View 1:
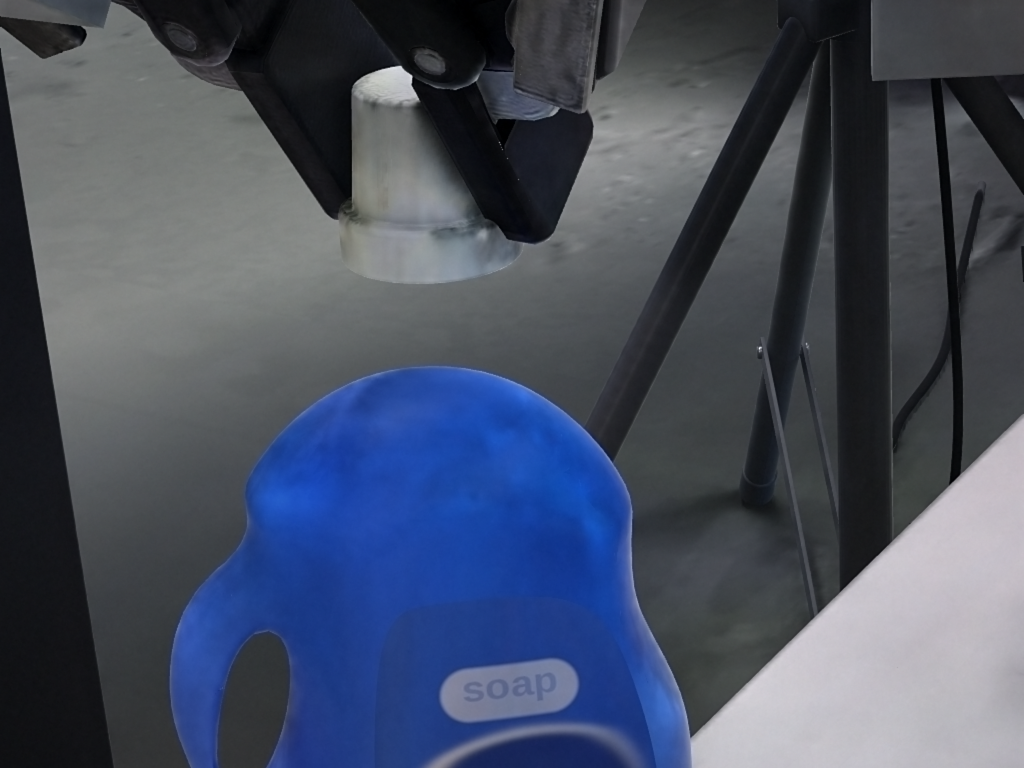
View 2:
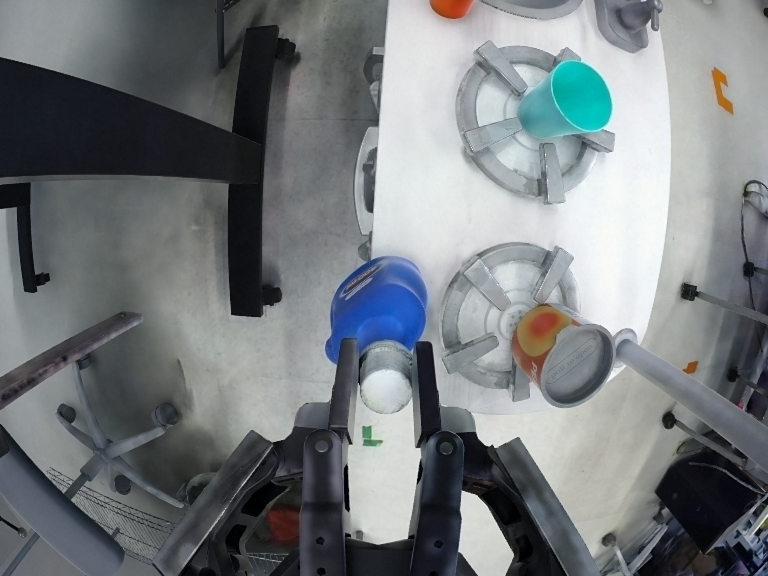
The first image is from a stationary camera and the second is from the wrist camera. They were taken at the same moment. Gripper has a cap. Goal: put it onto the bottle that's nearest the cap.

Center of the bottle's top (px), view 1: (411, 382)
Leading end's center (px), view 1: (432, 253)
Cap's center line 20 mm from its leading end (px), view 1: (424, 115)
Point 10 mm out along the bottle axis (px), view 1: (405, 318)
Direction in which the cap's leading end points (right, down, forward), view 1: [0.05, 0.93, 0.37]
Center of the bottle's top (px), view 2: (374, 348)
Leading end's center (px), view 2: (385, 366)
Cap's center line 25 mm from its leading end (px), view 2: (386, 393)
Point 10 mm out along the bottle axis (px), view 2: (374, 357)
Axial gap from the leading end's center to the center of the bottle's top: 20.5 mm
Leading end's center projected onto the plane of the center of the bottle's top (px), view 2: (384, 347)
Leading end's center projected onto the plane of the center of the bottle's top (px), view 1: (443, 385)
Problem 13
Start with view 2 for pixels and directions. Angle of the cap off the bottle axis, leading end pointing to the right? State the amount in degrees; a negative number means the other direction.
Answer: 1.0
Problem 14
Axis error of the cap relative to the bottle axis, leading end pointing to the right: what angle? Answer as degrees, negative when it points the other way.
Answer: 1.0
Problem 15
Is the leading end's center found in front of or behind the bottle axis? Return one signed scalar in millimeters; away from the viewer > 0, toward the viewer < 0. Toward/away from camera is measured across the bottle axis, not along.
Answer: -0.5
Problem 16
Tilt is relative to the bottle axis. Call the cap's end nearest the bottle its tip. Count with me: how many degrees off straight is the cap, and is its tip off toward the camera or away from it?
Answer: 3.6 degrees, away from the camera.
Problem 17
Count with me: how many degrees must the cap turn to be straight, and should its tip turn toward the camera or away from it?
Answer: 3.6 degrees, toward the camera.
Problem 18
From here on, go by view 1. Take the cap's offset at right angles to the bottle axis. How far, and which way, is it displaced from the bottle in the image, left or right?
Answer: 4.5 mm right
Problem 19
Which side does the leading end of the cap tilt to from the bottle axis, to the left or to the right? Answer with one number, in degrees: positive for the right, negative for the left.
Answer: -1.0
